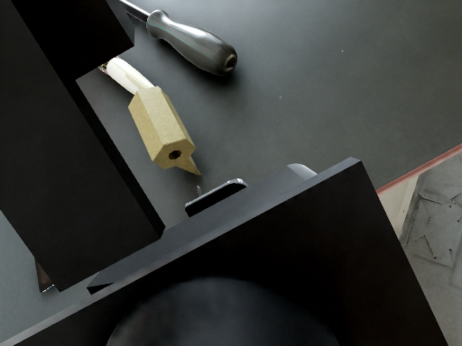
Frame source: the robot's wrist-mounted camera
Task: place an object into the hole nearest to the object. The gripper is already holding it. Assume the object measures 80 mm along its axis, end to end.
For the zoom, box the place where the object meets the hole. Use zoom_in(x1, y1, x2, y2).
zoom_in(140, 110, 240, 210)
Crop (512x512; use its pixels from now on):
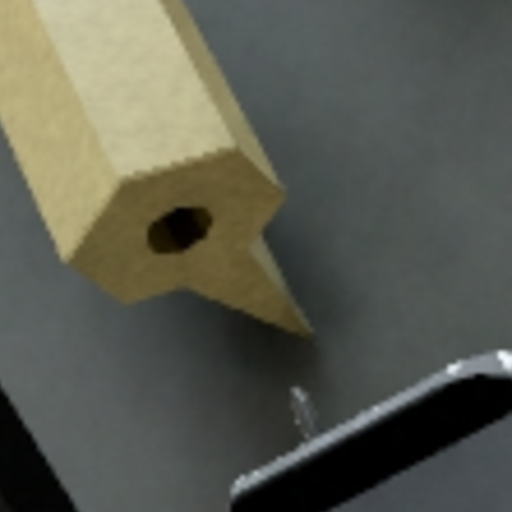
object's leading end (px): (294, 387)
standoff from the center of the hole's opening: 20.1 mm
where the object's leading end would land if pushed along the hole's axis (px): (225, 250)
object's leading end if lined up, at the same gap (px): (248, 371)
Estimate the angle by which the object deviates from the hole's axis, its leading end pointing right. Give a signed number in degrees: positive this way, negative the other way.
2.3
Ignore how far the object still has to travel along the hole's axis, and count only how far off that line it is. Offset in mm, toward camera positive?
-7.9 mm
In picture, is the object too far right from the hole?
Yes
